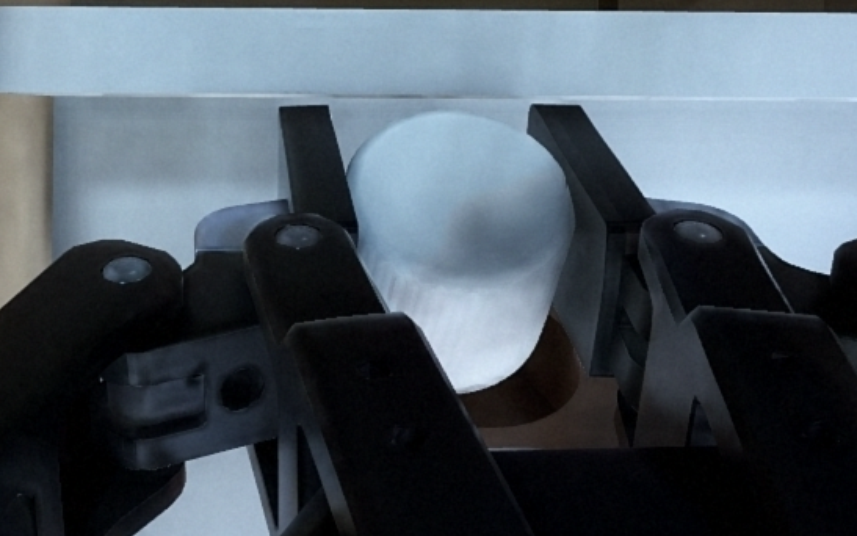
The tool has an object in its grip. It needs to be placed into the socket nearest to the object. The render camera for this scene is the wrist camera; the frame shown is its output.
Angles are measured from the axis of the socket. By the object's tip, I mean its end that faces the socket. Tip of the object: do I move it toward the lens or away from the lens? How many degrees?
Toward the lens, 18.2°
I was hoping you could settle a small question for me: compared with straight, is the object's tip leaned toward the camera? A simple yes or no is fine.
No
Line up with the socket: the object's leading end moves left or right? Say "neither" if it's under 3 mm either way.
right
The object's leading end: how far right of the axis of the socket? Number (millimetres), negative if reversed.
-5.6
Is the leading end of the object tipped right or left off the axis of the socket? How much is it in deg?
3.4° left
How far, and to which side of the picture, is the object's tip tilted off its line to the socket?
3.4° to the left
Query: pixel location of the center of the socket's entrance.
(468, 348)
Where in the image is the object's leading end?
(433, 296)
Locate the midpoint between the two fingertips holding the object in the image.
(423, 169)
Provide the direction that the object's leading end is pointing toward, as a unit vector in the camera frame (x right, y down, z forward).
[0.00, 0.73, 0.68]
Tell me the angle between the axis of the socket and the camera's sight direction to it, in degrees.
52.8
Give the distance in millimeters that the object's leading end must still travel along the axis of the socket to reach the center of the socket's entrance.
8.4 mm
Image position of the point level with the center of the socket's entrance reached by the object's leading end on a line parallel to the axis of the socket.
(428, 344)
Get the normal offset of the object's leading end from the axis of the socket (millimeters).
5.6
